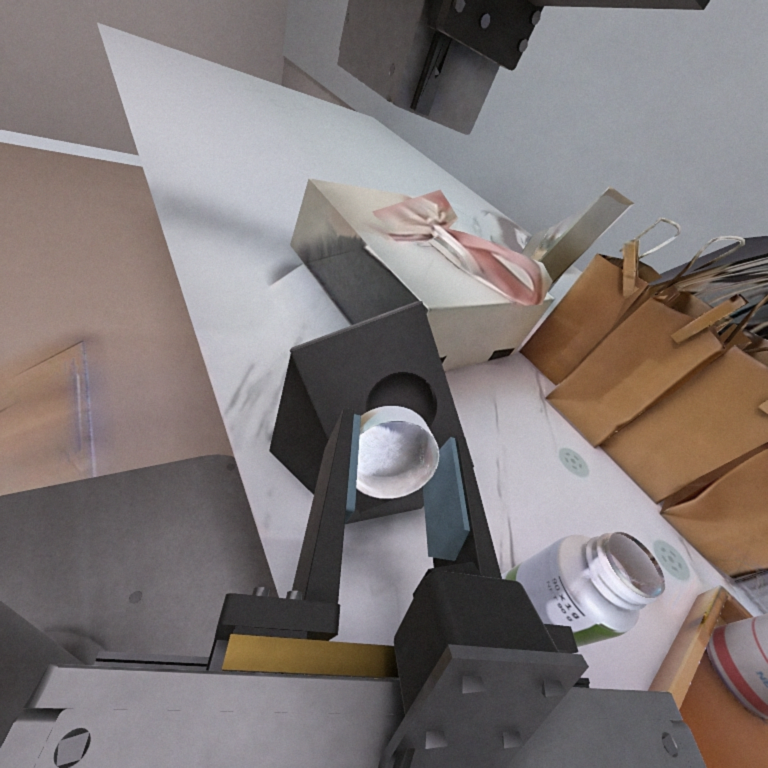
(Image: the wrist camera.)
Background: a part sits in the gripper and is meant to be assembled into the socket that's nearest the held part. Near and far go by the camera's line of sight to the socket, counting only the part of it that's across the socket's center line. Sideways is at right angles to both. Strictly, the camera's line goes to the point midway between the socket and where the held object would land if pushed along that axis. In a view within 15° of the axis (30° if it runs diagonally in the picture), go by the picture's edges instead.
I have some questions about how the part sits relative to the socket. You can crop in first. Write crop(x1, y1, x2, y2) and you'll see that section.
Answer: crop(260, 320, 480, 540)
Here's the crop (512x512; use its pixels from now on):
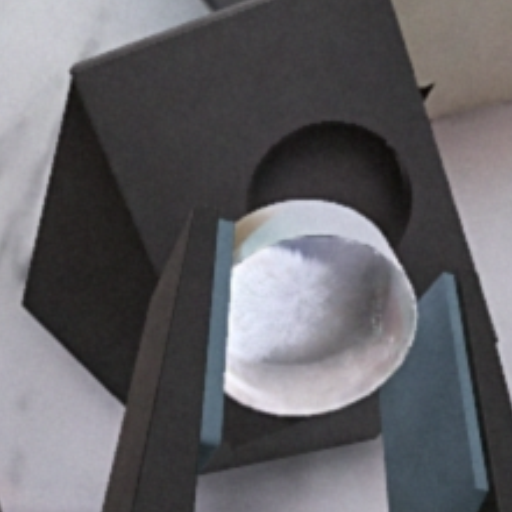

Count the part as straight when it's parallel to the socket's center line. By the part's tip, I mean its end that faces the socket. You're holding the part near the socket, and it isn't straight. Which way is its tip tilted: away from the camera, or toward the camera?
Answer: toward

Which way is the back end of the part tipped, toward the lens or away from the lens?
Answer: Away from the lens
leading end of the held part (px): (297, 285)
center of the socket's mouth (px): (330, 204)
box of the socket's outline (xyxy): [245, 121, 412, 284]
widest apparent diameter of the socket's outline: 170 px
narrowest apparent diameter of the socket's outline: 159 px
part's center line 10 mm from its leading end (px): (305, 317)
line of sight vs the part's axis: 36°
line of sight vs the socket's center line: 20°
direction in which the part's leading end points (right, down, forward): [-0.13, -0.43, 0.90]
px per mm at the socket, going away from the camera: 4.0
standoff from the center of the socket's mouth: 38.1 mm
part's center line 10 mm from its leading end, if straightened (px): (306, 306)
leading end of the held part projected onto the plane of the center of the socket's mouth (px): (272, 225)
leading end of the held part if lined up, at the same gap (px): (369, 260)
